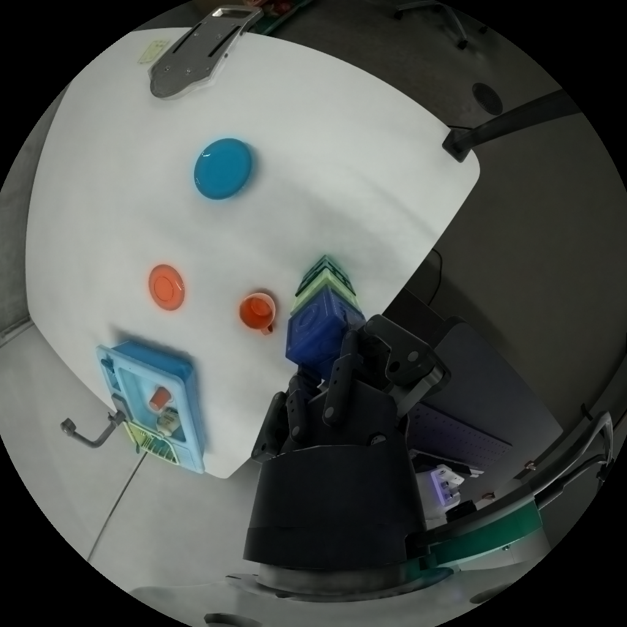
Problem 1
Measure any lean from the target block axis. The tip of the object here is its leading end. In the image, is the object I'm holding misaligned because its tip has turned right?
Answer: No

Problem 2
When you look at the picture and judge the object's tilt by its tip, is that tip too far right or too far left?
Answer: The tip is too far left.

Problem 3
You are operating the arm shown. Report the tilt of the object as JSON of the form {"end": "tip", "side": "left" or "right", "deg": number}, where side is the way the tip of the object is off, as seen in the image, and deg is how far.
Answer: {"end": "tip", "side": "left", "deg": 5}

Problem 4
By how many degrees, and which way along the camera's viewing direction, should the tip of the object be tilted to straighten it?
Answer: 10° away from the camera

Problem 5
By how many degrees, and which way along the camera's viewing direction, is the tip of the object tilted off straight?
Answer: 10° toward the camera

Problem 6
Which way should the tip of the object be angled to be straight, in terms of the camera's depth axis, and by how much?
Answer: Away from the camera, 10°
